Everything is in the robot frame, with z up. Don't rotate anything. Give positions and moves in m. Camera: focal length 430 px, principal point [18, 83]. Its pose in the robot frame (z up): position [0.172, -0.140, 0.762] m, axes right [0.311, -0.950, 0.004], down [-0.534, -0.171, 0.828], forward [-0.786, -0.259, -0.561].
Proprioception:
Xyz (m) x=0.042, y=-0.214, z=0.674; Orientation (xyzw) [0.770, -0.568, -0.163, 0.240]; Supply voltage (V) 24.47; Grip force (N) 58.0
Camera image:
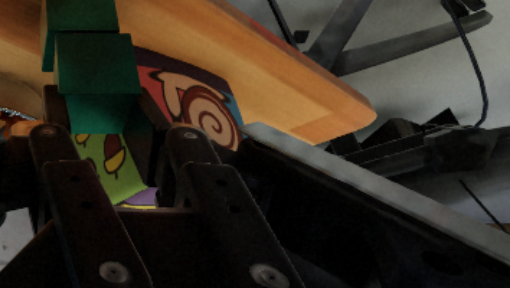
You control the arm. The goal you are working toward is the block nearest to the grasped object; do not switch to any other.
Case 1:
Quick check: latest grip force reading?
58.0 N

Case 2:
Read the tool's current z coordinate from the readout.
0.674
